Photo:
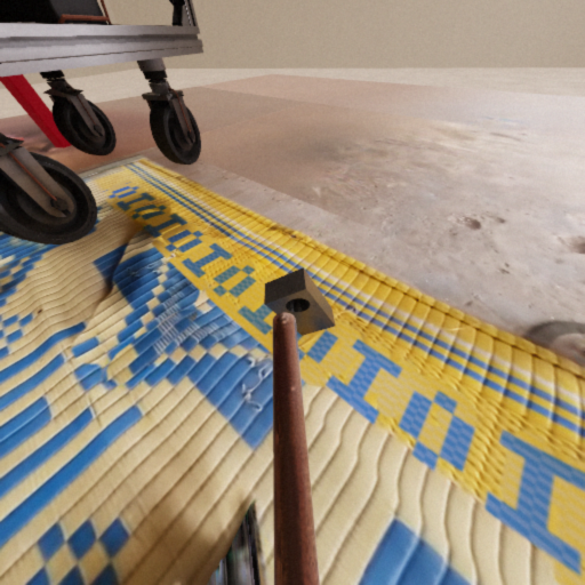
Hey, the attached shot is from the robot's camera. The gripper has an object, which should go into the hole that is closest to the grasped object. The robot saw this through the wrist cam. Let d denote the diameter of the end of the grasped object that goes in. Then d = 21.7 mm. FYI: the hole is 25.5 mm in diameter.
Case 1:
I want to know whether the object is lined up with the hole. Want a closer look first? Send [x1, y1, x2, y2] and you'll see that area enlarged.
[210, 260, 370, 420]
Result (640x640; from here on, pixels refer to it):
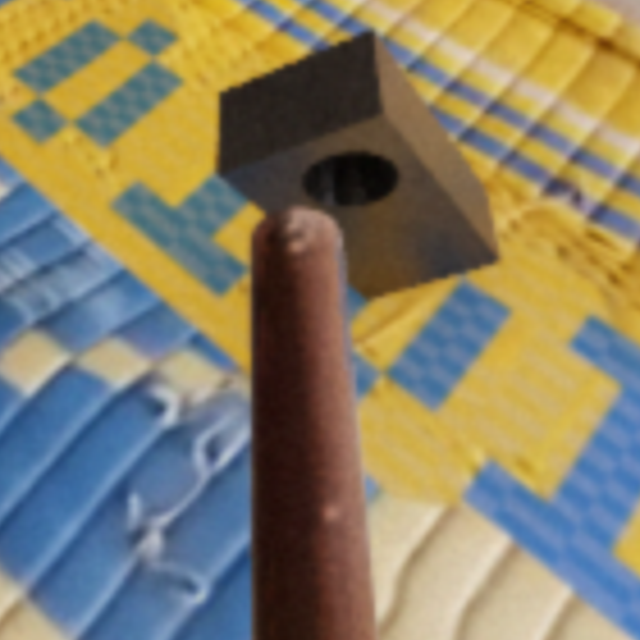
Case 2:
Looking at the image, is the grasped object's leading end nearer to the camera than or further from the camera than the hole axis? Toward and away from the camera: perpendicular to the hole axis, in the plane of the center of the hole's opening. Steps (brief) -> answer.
Leading end at (295, 231), hole at (351, 181)
Gap along the axis ≈ 20.5 mm
Pushed straight in, it lands at (292, 161)
Its miss has a component of 23.1 px nearer to the camera
Scale that way ≈ 2.22 px/mm
Offset = 23.1 / 2.22 = 10.4 mm
Answer: nearer
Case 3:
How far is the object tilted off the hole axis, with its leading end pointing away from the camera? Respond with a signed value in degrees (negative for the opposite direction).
2
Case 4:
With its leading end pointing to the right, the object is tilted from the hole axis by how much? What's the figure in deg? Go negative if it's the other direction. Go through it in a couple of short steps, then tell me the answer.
Leading end at (295, 231)
50 mm back along its center line: (305, 446)
If it were straight, that would be at (303, 448)
The difference has a component of 2.2 px to the right
At about 5.03 px/mm, that's 2.2 / 5.03 = 0.4 mm
Its rear end leans asin(0.4 / 50) = 0° that way
Answer: 0
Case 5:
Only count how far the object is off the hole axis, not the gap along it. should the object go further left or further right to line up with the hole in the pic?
further right
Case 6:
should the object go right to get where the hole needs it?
yes
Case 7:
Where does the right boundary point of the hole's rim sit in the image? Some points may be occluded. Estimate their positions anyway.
(399, 177)
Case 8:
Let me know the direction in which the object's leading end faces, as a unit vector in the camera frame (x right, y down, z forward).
[-0.07, -0.77, 0.64]
